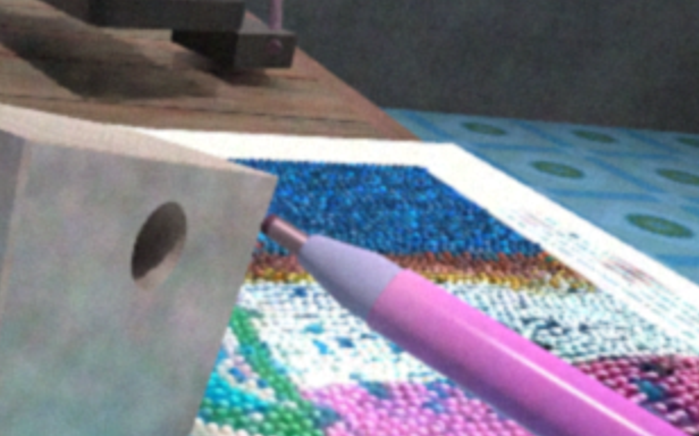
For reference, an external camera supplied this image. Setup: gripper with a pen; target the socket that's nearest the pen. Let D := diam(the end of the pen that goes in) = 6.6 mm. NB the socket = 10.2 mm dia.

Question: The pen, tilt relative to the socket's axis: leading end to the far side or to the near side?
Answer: Near side
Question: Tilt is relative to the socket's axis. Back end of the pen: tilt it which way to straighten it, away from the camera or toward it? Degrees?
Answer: Toward the camera, 4°
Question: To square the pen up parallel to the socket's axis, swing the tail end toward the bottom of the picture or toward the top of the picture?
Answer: Up
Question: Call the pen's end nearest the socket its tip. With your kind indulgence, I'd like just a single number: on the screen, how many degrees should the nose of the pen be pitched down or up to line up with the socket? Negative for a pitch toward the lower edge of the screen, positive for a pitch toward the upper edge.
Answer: -10°
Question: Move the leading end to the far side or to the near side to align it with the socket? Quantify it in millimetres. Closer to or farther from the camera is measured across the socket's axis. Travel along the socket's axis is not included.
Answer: Near side, 9 mm
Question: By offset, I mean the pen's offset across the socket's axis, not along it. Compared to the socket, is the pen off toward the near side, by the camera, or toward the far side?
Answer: Toward the far side, 9 mm.
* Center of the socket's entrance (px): (159, 247)
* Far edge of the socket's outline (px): (181, 254)
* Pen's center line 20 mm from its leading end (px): (414, 315)
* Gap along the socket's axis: 7 mm
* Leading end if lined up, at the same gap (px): (210, 268)
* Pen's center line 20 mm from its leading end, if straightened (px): (431, 283)
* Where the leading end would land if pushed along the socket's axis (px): (215, 204)
